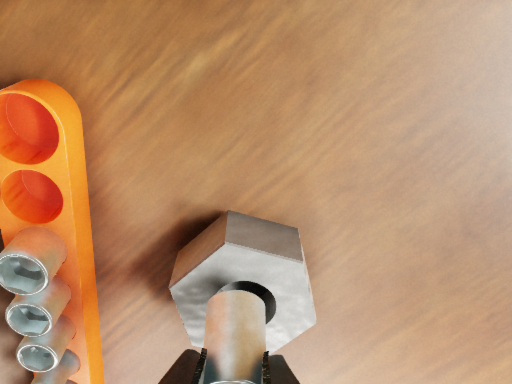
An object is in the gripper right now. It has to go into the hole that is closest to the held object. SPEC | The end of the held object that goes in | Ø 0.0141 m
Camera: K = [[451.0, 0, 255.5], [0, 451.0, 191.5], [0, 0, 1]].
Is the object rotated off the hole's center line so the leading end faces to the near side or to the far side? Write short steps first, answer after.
If it were straight, the object would be seen about 41° from end-on
It's seen about 59° from end-on
Its rear end leans 59 - 41 = 18° to the far side, so its leading end points to the near side
So: near side
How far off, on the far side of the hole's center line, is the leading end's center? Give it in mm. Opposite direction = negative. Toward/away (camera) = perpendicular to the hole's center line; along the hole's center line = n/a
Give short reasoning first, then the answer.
Leading end at (236, 305), hole at (244, 306)
Gap along the axis ≈ 4.8 mm
Pushed straight in, it lands at (236, 291)
Its miss has a component of 14.4 px to the near side
Scale that way ≈ 3.16 px/mm
Offset = 14.4 / 3.16 = 4.6 mm
So: -4.6
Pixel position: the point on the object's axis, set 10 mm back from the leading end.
(234, 344)
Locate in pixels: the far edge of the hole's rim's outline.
(243, 331)
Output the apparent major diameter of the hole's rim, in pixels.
64
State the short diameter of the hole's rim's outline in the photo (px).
50
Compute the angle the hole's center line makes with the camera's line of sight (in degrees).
41
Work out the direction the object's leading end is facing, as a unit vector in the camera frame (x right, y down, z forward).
[0.01, -0.70, 0.71]
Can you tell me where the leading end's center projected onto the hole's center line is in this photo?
(244, 320)
